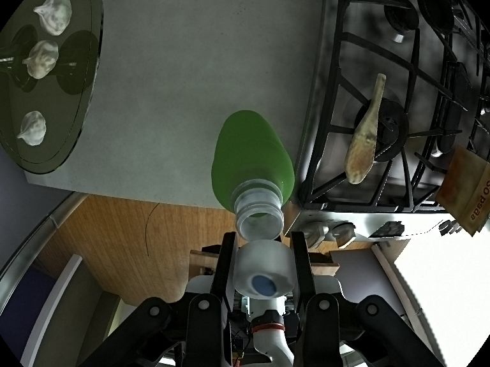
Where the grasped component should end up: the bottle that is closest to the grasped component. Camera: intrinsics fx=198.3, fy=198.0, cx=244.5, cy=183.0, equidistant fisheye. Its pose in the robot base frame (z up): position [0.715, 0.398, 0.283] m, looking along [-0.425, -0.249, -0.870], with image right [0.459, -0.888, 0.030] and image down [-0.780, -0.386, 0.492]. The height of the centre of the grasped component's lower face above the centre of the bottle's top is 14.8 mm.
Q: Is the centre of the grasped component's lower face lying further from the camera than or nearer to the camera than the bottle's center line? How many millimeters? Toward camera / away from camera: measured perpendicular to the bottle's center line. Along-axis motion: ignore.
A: further, 8.2 mm

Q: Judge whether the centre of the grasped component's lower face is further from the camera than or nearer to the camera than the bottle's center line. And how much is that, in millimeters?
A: further, 8.2 mm

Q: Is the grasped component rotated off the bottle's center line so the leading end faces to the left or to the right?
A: right

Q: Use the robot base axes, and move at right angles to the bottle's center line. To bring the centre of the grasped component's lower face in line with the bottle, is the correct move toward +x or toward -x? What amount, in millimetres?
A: +x, 6.7 mm

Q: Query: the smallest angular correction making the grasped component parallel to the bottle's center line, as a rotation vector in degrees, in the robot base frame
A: [5, 3, 0]

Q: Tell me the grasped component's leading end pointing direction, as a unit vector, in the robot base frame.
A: [0.05, -0.08, -1.00]

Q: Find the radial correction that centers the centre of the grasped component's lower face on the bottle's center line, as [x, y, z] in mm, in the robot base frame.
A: [6.7, 4.7, 0.0]

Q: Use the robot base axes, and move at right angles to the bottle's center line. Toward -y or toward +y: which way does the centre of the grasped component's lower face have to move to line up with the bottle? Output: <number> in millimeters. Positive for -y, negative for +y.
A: -4.7

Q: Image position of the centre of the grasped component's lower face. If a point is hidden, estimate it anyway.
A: x=264, y=258

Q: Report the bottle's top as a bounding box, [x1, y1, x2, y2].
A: [236, 210, 284, 244]

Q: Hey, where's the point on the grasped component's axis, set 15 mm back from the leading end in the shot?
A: x=264, y=283

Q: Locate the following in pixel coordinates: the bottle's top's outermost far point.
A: x=262, y=244

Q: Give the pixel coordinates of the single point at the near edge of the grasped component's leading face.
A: x=261, y=239

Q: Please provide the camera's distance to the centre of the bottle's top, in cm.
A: 10.9 cm

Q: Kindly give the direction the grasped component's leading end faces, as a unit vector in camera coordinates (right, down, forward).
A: [0.07, -0.50, 0.87]

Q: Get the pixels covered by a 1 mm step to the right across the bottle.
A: 1.8

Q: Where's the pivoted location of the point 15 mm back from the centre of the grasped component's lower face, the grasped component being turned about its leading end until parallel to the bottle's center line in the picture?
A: x=267, y=283

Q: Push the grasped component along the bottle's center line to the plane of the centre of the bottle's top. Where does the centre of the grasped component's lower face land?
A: x=261, y=238

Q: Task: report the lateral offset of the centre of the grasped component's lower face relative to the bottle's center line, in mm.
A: 8.2 mm
